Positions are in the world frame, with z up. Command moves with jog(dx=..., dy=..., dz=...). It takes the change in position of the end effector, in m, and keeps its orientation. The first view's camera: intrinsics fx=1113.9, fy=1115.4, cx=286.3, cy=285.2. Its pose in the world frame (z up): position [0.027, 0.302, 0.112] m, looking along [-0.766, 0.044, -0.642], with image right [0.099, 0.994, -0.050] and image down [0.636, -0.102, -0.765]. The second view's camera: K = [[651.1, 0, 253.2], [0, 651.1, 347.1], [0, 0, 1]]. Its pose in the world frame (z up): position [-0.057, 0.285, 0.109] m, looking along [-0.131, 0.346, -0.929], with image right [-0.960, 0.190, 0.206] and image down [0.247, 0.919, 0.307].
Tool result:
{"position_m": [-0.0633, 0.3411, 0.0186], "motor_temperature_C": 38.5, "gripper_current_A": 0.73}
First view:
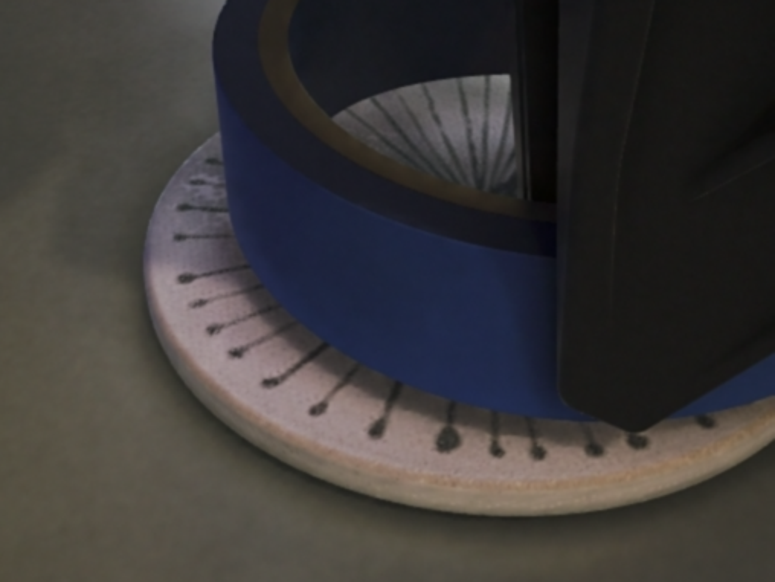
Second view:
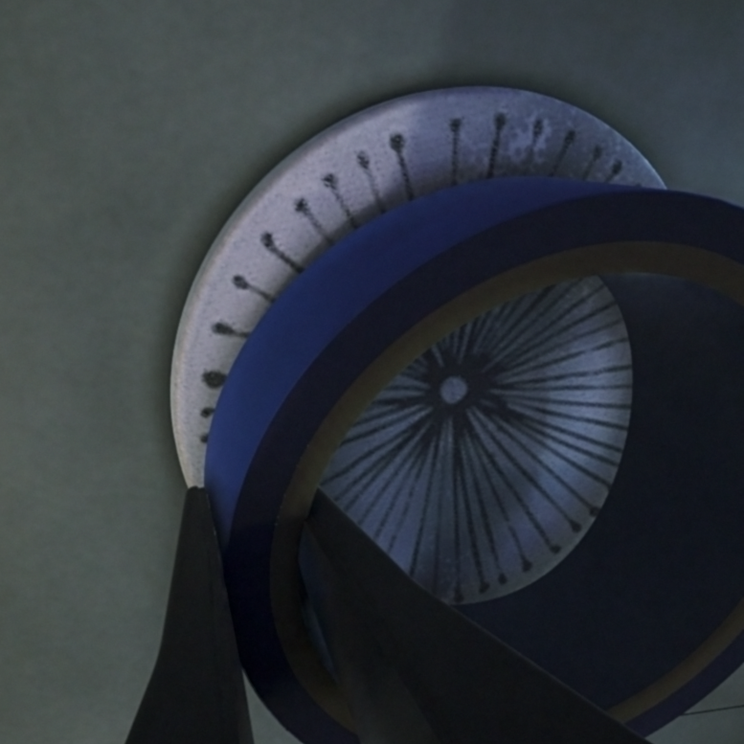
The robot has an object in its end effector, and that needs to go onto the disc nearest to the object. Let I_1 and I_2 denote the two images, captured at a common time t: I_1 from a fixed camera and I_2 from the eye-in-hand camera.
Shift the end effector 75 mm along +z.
jog(dx=0.0000, dy=0.0000, dz=0.0750)
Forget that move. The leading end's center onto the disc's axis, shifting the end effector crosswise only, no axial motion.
jog(dx=-0.0006, dy=-0.0092, dz=0.0000)
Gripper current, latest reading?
0.73 A
